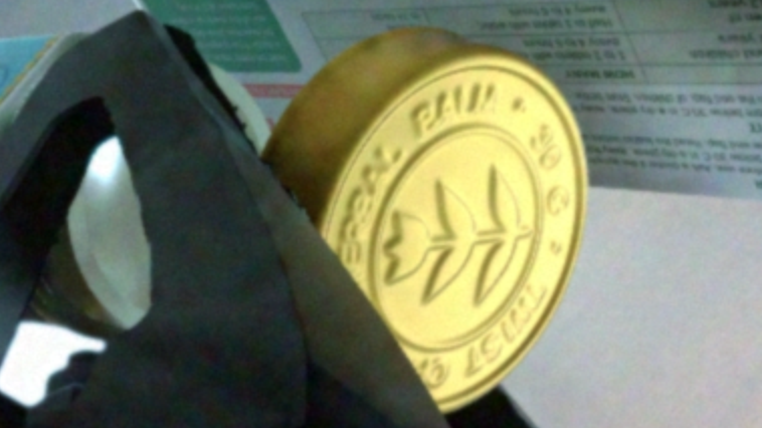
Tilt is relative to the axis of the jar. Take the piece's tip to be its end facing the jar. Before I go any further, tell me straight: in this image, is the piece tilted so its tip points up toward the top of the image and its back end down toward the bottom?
Yes
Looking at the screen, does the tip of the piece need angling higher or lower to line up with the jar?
Lower
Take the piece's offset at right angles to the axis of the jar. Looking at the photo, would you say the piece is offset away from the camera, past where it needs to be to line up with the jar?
No
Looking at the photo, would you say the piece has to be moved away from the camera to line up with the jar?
Yes
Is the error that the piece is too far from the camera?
No
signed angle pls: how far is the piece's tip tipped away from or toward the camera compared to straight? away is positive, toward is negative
+7°
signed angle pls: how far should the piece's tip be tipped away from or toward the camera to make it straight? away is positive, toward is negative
-7°
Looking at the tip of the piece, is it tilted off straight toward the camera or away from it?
Away
